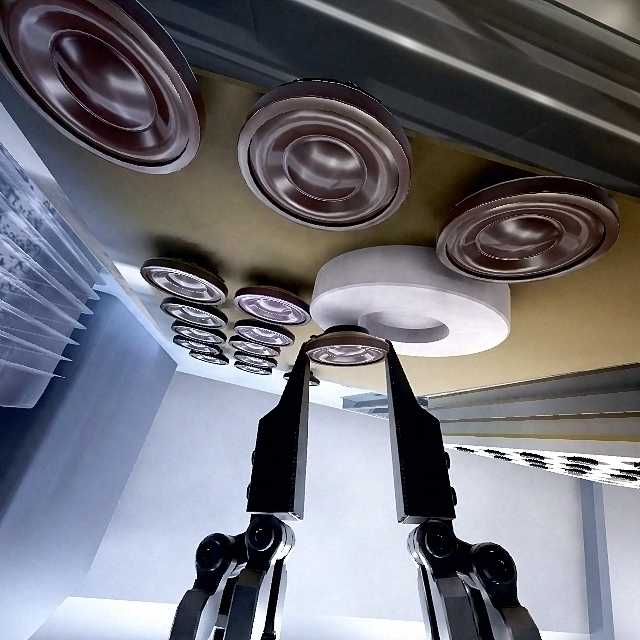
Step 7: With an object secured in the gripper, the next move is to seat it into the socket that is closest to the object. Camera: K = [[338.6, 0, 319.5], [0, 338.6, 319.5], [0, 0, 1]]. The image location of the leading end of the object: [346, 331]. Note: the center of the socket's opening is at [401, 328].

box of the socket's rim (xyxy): [357, 310, 449, 343]
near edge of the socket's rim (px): [408, 311]
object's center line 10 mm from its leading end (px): [346, 356]
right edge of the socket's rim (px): [448, 335]
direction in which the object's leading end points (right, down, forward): [0.01, -0.93, 0.36]
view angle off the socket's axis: 70°
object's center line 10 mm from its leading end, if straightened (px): [342, 355]
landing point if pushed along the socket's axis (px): [347, 326]
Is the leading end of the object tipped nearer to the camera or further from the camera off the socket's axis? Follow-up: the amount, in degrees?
0°
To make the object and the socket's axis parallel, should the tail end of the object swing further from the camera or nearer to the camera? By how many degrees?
0°
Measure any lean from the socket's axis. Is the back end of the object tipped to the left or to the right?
right
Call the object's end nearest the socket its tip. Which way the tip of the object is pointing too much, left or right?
It points too much to the left.
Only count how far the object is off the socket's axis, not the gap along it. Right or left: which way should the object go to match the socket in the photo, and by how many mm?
Right, 21 mm
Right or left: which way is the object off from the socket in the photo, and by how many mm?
Left, 21 mm
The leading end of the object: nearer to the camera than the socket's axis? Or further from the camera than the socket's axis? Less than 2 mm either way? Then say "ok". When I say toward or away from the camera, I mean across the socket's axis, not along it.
further
